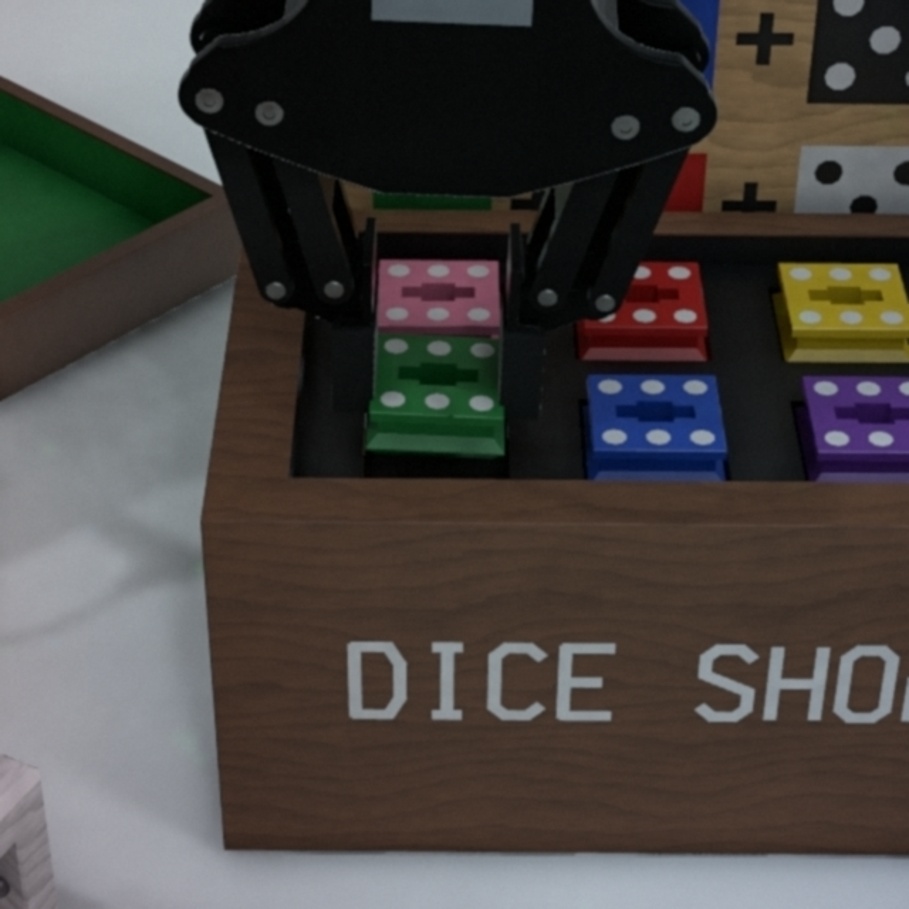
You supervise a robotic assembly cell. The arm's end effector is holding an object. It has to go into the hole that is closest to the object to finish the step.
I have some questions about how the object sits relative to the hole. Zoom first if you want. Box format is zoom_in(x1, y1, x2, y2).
zoom_in(280, 300, 530, 550)
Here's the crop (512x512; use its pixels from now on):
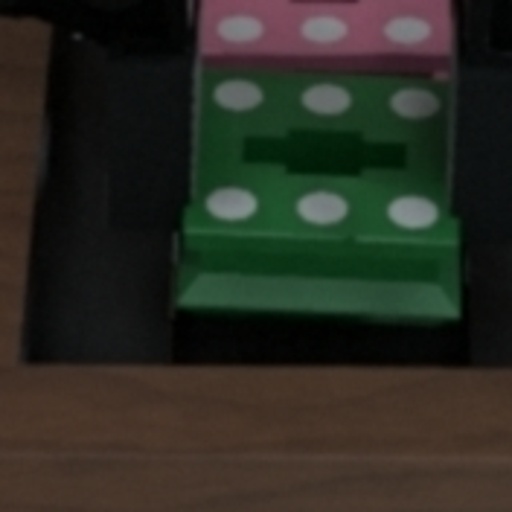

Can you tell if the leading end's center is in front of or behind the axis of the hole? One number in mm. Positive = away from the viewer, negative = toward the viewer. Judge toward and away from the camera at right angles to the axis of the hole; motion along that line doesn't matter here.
0.9

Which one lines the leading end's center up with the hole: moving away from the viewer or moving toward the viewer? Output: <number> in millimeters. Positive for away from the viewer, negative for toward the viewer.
-0.9

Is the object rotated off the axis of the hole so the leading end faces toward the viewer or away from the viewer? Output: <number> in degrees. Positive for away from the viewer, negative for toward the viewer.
3

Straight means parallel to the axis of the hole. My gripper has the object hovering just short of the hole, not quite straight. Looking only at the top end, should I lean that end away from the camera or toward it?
Away from the camera.

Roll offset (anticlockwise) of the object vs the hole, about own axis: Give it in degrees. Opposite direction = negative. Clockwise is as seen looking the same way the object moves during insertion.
-1

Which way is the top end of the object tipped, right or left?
It's tipped right.

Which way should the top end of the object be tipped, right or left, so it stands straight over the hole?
It should be tipped left.

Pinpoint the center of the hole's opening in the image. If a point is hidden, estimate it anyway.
(320, 286)

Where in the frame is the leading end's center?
(319, 245)

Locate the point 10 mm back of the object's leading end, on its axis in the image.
(324, 161)

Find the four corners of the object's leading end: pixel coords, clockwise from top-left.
(195, 160), (450, 172), (449, 334), (183, 322)

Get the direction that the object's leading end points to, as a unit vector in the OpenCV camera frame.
[-0.04, 0.77, 0.63]

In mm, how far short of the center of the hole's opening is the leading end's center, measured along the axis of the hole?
4.1 mm

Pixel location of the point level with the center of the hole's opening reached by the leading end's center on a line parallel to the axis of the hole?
(319, 281)
